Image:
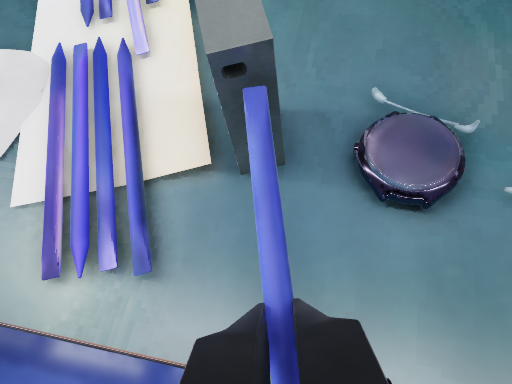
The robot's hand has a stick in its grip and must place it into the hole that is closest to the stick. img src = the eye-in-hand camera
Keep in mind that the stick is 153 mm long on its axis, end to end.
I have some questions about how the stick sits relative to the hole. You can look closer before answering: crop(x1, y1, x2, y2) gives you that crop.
crop(200, 60, 310, 170)
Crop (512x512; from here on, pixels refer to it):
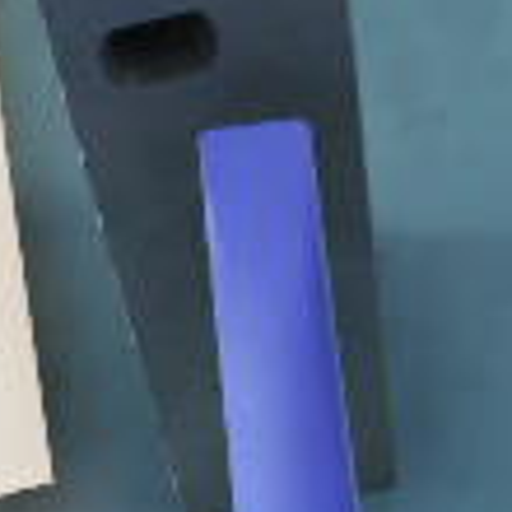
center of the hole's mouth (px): (159, 50)
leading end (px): (252, 127)
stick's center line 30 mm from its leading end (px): (292, 469)
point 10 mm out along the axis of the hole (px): (183, 147)
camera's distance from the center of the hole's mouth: 15.6 cm
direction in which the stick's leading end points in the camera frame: [-0.09, -0.89, 0.44]
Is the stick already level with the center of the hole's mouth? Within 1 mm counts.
no
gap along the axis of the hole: 7.3 mm
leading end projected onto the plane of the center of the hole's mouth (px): (234, 57)
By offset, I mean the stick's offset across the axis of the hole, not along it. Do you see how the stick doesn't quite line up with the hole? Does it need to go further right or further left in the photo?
It needs to go further left.
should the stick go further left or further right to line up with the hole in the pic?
further left
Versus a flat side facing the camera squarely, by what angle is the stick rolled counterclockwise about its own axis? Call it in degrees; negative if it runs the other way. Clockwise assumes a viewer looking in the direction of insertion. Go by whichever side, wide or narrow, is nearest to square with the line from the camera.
1
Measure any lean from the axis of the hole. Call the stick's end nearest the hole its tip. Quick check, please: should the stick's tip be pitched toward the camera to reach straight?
No
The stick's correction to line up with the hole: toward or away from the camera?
Toward
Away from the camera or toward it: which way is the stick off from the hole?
away
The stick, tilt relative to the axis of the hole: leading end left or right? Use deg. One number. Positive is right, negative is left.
7
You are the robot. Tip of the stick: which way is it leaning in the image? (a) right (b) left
a
